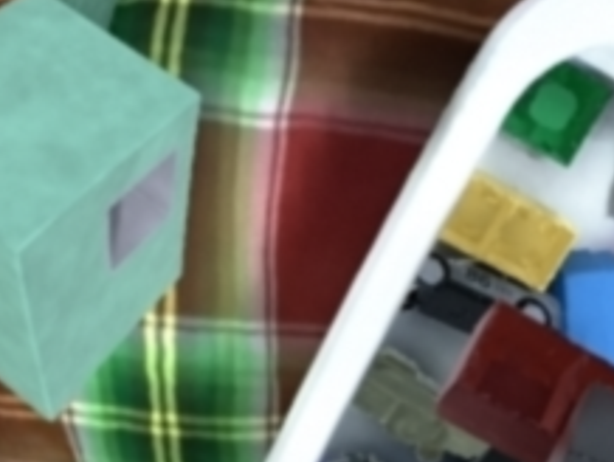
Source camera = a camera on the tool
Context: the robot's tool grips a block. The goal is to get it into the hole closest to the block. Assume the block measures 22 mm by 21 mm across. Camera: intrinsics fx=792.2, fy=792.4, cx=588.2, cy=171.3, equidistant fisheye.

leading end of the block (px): (462, 356)
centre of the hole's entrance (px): (142, 211)
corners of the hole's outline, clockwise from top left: (108, 209), (176, 148), (170, 213), (110, 273)
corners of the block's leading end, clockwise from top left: (499, 296), (454, 382), (426, 413), (468, 334)
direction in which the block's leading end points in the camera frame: [-0.84, -0.53, -0.10]
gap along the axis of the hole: 77 mm
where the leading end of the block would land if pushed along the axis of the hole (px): (165, 173)
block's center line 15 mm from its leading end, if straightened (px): (524, 390)
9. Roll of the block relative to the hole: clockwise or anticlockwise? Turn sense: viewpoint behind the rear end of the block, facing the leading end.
anticlockwise
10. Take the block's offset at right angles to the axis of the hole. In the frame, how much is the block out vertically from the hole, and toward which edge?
10 mm, toward the top edge
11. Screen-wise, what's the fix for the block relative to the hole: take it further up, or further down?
Take it further down on the screen.
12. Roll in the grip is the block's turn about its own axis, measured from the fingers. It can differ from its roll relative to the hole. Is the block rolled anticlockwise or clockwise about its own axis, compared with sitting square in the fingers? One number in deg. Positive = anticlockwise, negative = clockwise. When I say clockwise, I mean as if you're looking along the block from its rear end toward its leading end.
+23
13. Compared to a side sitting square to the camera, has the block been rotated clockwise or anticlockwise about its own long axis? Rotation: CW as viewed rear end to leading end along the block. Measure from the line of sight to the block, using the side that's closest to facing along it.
clockwise
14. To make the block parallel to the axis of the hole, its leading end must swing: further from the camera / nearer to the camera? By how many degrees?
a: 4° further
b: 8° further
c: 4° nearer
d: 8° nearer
a
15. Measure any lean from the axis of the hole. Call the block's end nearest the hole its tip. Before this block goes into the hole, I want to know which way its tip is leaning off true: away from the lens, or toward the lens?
Toward the lens
